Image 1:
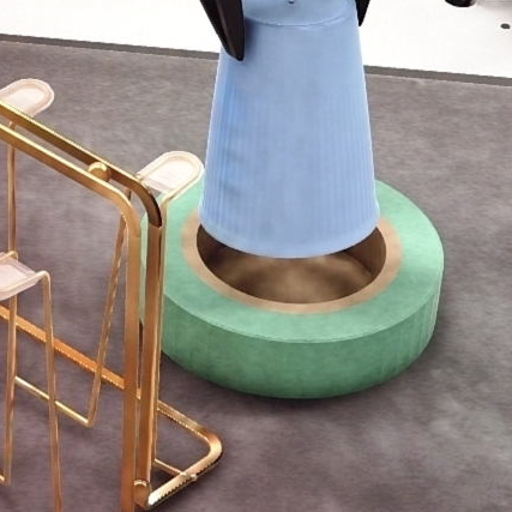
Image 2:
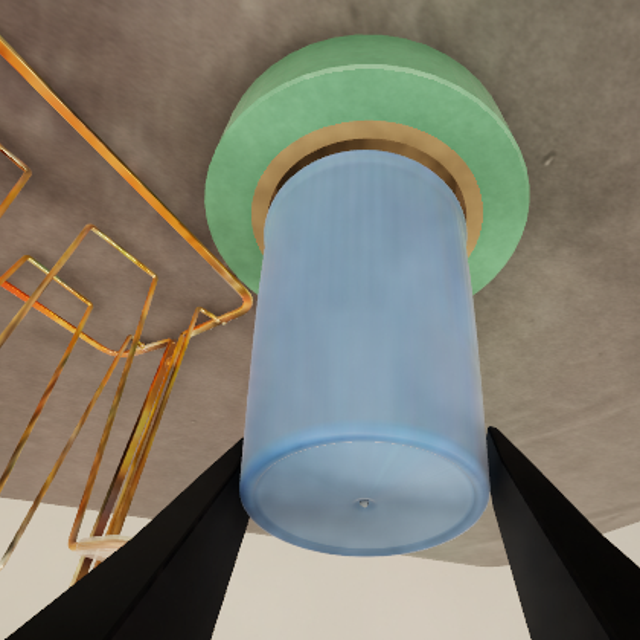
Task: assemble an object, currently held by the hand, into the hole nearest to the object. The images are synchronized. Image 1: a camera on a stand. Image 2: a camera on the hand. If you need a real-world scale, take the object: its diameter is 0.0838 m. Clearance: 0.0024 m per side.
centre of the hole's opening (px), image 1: (291, 244)
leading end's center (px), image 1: (288, 212)
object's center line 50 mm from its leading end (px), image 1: (290, 116)
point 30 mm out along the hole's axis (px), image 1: (296, 192)
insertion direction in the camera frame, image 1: [-0.09, 0.80, 0.59]
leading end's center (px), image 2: (365, 246)
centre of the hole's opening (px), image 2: (367, 229)
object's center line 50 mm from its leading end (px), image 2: (365, 329)
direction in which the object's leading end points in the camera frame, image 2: [0.01, -0.60, 0.80]
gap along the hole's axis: 15.9 mm
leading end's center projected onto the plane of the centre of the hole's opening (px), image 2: (364, 222)
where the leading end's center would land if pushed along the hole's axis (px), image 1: (286, 240)
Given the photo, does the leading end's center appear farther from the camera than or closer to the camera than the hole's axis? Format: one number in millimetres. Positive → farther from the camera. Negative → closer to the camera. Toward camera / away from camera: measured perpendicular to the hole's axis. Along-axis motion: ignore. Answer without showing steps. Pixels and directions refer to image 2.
-4.0
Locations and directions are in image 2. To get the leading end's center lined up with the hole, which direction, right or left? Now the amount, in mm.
right, 0.9 mm
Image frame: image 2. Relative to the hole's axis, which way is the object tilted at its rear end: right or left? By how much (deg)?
left, 1°
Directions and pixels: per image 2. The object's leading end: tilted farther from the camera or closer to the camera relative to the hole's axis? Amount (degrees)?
farther, 8°
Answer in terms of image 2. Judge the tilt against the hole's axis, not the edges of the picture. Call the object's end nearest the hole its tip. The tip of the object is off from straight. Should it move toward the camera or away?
toward
